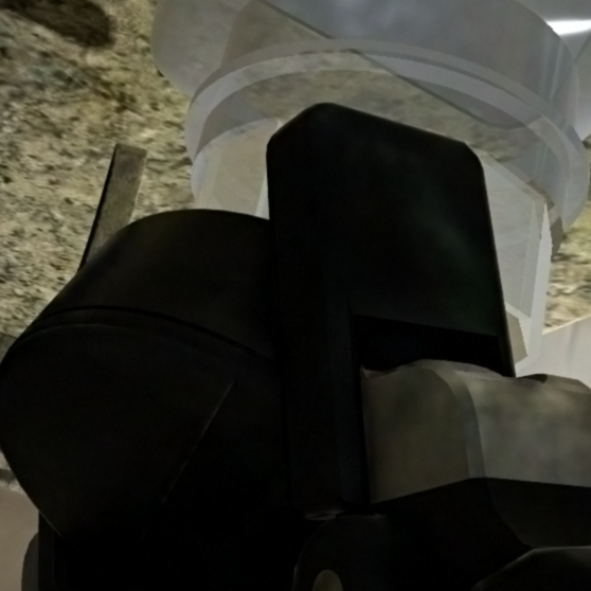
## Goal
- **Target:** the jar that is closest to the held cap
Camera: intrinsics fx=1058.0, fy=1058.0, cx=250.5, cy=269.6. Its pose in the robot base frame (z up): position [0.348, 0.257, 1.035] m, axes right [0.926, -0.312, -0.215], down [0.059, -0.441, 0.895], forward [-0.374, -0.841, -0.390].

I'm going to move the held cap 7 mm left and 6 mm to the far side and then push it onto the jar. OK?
No. That move goes the wrong way. Swing the held cap's tail end 16 degrees right and 20 degrees to the far side, pivoting on its leading end. Move the held cap 7 mm right and 6 mm to the far side. Then push it straight on.

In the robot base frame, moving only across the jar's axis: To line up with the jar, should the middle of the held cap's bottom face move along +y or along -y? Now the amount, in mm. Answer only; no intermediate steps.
8 mm -y

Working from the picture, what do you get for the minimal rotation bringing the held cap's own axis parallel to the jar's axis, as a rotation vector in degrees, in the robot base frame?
[24, 9, 0]

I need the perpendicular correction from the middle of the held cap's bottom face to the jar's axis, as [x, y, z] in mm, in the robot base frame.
[4.4, -8.4, 0.0]

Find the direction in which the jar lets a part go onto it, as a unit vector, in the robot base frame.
[0.00, 0.00, -1.00]
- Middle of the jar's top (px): (351,324)
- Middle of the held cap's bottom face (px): (279,389)
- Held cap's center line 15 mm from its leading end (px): (218,485)
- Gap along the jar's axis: 12 mm
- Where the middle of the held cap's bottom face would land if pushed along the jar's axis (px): (300,293)
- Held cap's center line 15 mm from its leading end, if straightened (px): (252,515)
